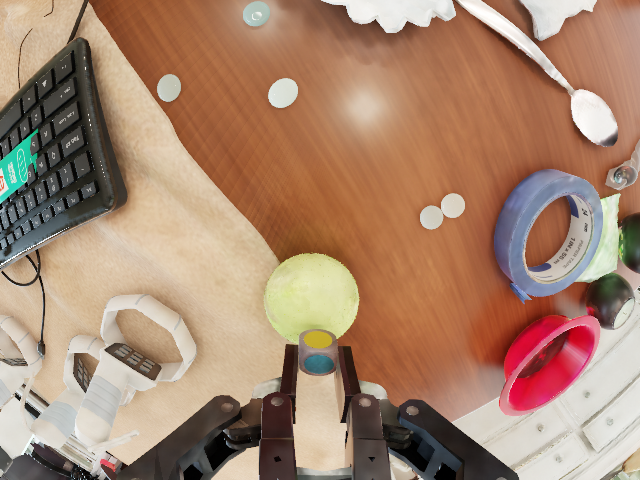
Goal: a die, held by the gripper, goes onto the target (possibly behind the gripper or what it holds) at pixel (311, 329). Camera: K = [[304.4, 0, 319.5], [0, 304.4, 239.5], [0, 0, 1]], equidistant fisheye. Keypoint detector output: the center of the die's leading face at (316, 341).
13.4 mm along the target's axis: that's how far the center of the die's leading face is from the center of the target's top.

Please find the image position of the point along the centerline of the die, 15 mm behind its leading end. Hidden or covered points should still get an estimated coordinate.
(317, 359)
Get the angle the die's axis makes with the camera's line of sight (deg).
41°
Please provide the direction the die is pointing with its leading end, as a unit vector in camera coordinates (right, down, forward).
[-0.04, -0.37, 0.93]
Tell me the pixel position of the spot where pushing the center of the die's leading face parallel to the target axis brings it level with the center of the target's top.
(316, 326)
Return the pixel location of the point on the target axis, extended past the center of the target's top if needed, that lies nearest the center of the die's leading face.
(311, 343)
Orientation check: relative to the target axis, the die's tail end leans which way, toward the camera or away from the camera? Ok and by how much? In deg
0°
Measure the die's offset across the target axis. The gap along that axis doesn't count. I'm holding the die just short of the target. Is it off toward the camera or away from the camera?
It's off toward the camera.
